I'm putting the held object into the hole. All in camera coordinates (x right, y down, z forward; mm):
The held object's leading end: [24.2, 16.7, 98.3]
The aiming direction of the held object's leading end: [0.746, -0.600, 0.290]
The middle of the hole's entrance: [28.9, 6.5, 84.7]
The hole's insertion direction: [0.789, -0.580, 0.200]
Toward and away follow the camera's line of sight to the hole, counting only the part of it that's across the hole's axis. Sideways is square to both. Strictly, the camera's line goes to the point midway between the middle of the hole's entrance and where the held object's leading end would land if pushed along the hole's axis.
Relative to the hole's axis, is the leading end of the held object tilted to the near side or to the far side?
far side

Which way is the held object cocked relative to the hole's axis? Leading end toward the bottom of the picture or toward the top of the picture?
up

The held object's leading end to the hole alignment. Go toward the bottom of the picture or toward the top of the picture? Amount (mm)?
1 mm up

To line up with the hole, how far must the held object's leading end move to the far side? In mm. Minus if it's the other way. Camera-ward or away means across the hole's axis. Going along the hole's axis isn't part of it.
-16
